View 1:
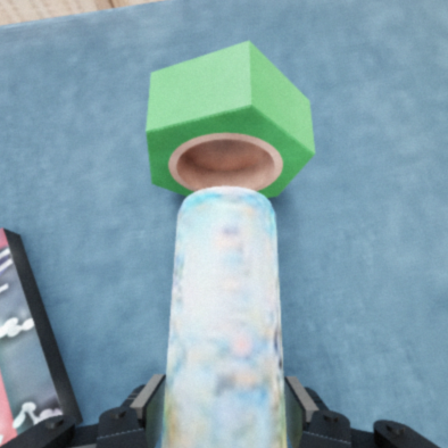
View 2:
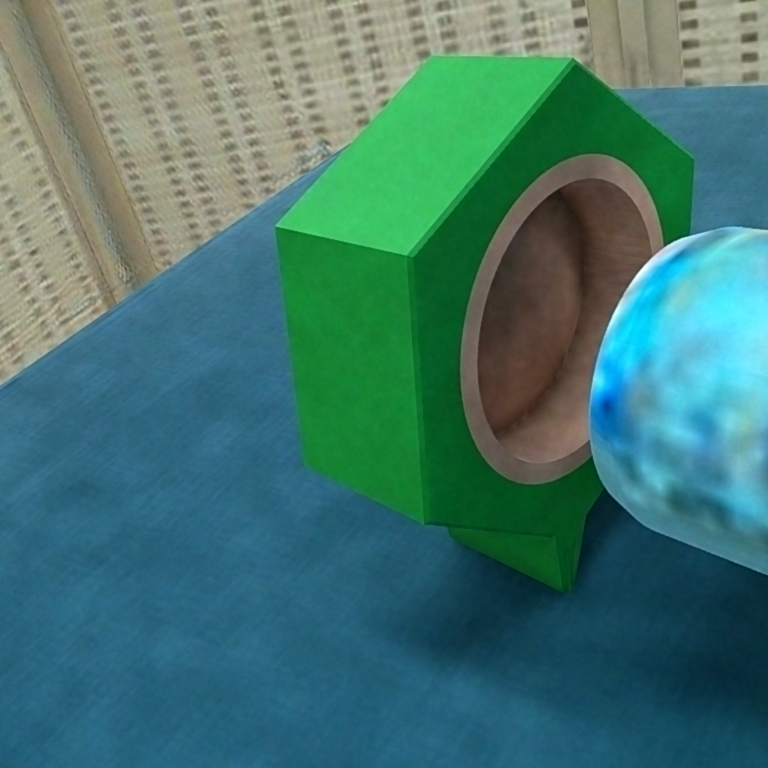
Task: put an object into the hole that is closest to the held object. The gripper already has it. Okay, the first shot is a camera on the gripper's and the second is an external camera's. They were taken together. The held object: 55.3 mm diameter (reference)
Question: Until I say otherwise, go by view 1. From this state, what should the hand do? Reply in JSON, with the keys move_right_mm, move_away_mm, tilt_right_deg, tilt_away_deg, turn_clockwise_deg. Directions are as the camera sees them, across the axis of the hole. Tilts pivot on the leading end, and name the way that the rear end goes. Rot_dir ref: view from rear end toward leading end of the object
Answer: {"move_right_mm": -0.5, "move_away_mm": -6.0, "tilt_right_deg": 1, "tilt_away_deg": 2, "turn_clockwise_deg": 0}

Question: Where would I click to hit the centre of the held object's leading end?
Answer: [226, 208]

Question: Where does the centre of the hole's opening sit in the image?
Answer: [225, 171]

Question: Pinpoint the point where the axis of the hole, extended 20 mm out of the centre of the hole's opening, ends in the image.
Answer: [225, 202]

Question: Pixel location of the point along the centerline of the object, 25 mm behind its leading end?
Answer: [226, 249]

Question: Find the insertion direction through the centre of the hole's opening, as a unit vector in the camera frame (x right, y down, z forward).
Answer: [0.00, -0.96, 0.27]

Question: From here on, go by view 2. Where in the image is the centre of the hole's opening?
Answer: [573, 325]

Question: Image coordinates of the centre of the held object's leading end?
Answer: [671, 374]

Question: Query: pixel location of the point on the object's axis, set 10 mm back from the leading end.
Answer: [722, 387]

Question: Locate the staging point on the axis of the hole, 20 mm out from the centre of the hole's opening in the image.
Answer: [665, 348]

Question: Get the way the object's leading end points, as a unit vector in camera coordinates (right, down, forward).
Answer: [-0.67, -0.23, 0.71]

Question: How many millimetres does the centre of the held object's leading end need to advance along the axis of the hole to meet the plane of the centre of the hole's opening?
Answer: 21 mm

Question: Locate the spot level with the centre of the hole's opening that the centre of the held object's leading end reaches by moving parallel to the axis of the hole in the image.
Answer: [578, 349]

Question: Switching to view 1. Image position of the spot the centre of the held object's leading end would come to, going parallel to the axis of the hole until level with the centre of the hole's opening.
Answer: [226, 176]

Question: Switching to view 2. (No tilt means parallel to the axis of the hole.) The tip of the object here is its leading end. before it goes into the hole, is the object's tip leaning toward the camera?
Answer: no

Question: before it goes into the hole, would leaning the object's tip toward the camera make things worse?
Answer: no
